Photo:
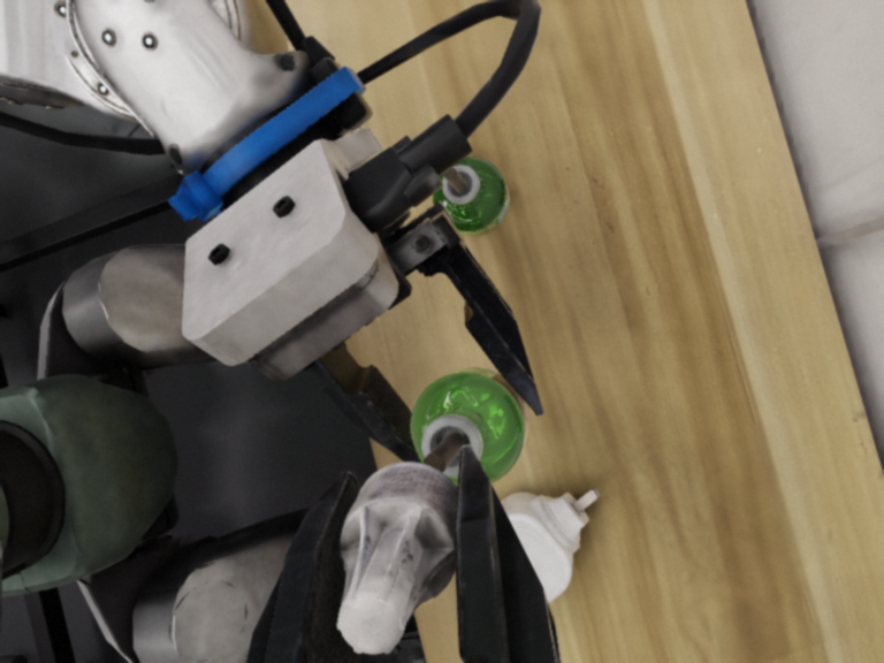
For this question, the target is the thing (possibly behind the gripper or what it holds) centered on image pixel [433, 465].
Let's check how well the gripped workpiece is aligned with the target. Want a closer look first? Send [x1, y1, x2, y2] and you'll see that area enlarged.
[300, 380, 500, 580]
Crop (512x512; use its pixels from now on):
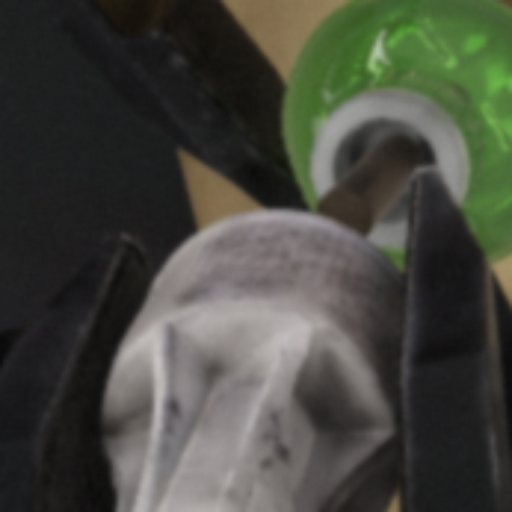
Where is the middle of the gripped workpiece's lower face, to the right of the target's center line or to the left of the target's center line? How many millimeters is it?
right, 1 mm
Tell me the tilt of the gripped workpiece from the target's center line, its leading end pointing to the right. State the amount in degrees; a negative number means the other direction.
-6
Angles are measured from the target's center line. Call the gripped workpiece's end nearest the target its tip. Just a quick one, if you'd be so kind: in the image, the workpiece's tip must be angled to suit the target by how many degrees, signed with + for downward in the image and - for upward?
+7°
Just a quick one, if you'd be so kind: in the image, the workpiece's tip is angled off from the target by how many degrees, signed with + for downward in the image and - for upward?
-7°
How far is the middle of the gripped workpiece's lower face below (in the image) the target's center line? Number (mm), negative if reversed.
4
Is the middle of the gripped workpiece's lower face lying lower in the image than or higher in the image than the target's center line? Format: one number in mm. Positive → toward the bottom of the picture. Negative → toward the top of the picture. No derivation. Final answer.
4
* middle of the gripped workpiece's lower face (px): (285, 345)
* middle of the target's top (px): (343, 218)
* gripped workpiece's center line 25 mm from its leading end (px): (227, 497)
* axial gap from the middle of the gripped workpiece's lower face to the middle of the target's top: 29 mm
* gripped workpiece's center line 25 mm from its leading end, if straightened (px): (196, 457)
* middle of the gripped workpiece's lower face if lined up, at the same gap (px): (270, 298)
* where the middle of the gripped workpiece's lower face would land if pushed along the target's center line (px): (355, 257)
